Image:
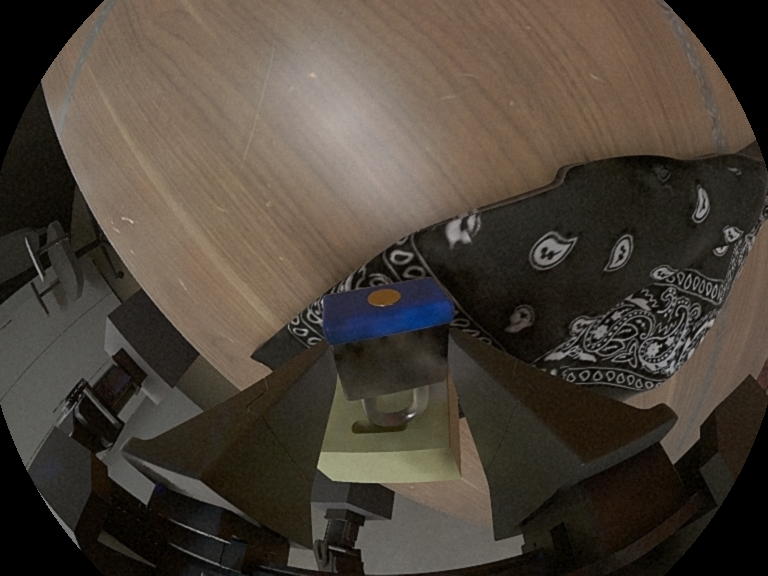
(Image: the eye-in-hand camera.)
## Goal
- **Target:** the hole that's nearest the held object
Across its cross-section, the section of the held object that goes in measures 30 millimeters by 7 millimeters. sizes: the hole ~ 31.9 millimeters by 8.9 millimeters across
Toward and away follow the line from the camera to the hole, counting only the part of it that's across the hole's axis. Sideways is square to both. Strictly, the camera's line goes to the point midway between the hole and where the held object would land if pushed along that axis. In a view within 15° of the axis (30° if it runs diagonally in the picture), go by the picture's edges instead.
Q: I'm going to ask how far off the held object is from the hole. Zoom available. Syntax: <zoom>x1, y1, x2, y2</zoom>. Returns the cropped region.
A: <zoom>230, 280, 460, 510</zoom>
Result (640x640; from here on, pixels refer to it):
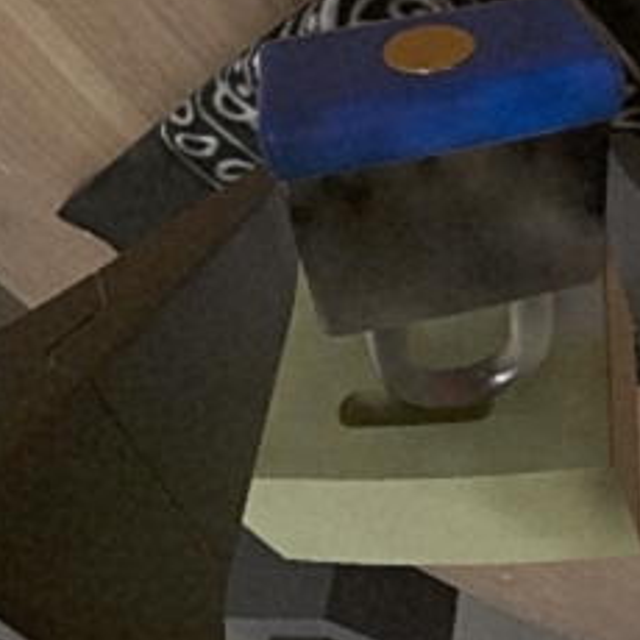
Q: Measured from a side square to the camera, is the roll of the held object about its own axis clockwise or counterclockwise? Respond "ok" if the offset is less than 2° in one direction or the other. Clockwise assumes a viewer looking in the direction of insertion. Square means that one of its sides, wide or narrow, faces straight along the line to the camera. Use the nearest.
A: Counterclockwise
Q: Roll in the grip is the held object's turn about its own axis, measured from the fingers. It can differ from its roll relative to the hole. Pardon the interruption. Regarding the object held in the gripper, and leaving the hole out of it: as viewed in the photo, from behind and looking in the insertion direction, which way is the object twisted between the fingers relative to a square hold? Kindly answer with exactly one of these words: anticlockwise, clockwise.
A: anticlockwise
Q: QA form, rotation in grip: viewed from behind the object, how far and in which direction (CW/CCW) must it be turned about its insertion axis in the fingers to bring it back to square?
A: 10° CW
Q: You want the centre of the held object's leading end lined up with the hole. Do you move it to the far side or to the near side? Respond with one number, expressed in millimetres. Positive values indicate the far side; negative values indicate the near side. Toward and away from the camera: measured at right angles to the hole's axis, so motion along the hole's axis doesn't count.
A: +8.9
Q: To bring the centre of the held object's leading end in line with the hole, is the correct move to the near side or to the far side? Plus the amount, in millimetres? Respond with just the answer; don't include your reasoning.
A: 8.9 mm to the far side
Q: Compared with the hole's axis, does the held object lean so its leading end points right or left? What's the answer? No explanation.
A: Left
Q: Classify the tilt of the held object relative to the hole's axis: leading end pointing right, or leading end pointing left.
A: Left
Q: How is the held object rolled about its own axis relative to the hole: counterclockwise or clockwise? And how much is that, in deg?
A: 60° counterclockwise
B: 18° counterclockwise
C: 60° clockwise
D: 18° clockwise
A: B
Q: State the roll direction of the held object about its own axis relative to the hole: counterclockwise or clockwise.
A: Counterclockwise
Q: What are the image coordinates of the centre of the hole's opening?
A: [414, 406]
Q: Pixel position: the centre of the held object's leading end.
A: [467, 397]
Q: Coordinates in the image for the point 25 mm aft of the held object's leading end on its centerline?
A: [457, 306]
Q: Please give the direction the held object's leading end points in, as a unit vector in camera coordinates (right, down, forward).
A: [0.10, 0.88, 0.46]
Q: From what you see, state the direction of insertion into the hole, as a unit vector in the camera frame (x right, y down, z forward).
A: [0.32, 0.84, 0.44]
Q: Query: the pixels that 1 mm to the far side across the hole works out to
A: 4.1
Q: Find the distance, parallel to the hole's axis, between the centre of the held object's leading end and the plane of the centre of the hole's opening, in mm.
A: 5.7 mm
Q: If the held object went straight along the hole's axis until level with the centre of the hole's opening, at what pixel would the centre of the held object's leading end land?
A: [476, 413]
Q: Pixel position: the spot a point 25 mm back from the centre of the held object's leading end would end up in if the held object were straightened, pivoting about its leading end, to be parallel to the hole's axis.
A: [420, 312]
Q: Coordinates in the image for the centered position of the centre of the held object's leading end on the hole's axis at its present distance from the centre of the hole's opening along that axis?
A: [404, 390]
